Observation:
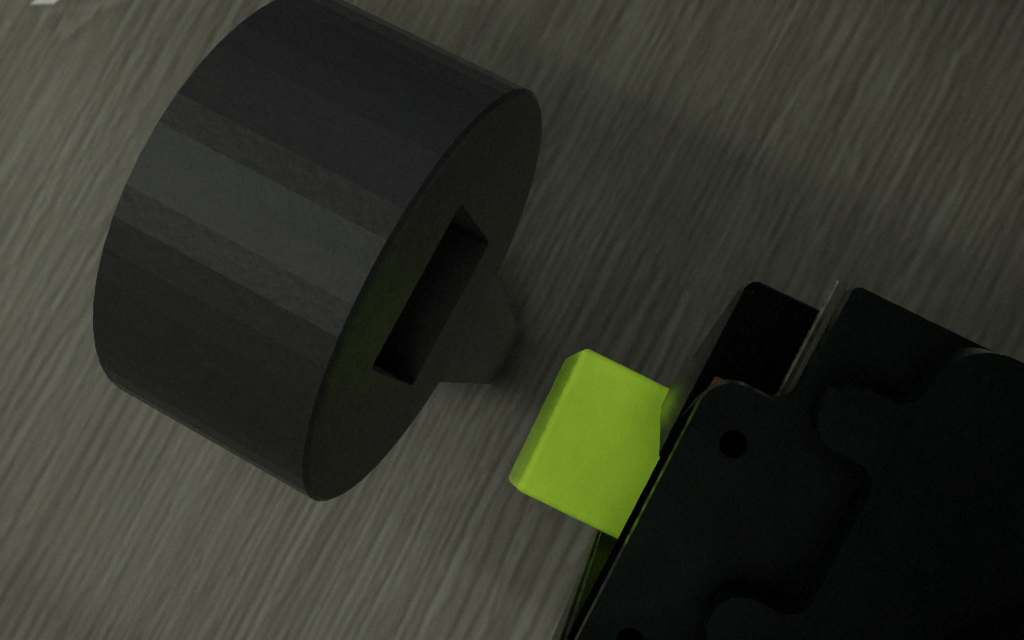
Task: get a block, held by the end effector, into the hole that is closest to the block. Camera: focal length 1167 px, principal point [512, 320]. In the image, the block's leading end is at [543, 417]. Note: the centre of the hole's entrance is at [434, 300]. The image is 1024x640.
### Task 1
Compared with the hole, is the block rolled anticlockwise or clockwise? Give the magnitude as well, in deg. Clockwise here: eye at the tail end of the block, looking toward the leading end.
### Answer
clockwise, 2.2°
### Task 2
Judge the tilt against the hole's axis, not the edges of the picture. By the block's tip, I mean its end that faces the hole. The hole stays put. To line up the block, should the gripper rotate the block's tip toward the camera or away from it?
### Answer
Rotate the tip 10.9° away from the camera.
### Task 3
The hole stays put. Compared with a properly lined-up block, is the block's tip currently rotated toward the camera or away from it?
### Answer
The tip is rotated 10.9° toward the camera.
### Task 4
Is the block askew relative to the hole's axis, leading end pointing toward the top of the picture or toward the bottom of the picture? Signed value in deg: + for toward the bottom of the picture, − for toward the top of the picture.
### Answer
1.8
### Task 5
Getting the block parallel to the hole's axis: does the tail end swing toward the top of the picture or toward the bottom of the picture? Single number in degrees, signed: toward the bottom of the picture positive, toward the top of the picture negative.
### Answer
1.8
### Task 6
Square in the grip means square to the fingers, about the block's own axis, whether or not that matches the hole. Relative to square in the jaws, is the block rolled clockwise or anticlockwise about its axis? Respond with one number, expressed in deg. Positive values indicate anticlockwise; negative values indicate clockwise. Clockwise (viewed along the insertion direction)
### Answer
-12.3
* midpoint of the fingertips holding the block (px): [706, 484]
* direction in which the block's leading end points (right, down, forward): [-0.90, -0.44, -0.02]
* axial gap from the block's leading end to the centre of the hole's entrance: 2.49 cm
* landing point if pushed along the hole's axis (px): [412, 347]
